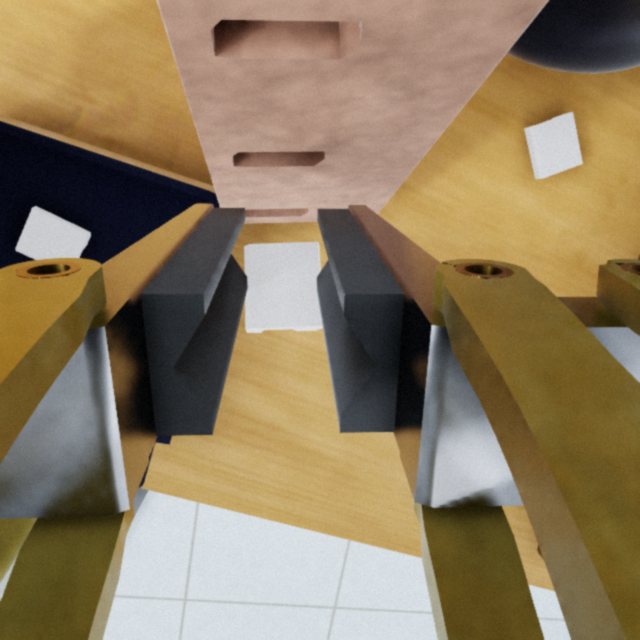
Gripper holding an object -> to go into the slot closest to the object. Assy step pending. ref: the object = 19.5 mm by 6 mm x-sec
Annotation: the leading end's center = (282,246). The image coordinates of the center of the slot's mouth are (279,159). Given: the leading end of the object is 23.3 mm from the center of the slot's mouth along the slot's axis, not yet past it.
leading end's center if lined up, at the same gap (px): (283,246)
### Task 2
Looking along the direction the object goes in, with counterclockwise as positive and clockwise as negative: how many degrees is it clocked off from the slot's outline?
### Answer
4.1°
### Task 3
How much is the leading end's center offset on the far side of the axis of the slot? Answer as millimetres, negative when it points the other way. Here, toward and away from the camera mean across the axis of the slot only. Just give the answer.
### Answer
0.2
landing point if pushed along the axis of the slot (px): (278,159)
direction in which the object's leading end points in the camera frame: [-0.04, -0.98, 0.21]
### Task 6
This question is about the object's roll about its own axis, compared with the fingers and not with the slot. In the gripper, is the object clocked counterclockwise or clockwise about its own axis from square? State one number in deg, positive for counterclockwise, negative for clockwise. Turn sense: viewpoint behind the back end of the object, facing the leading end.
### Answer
1.8
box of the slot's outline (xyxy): [232, 151, 324, 166]
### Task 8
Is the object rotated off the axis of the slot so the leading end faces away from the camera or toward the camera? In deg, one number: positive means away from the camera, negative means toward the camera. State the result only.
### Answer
8.9
